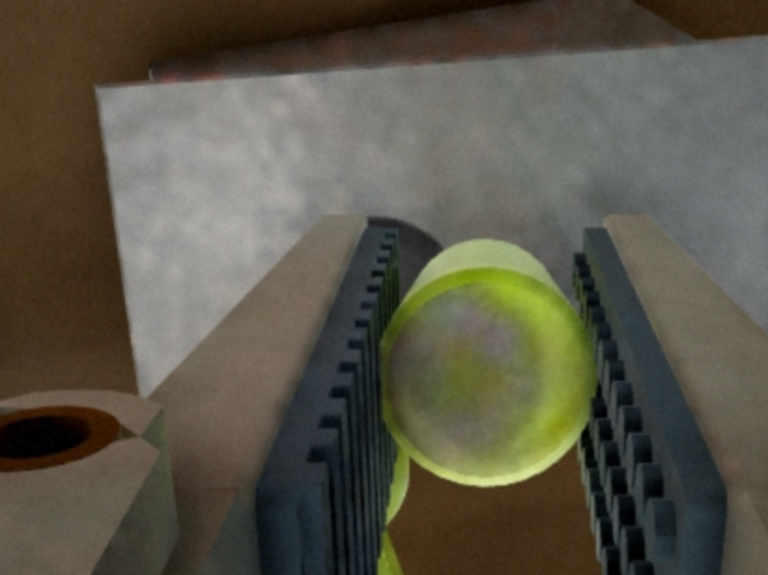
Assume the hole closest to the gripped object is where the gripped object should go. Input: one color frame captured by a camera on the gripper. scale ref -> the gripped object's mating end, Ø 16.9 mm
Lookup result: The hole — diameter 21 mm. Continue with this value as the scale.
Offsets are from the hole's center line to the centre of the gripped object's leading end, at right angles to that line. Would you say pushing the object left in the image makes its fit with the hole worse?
No
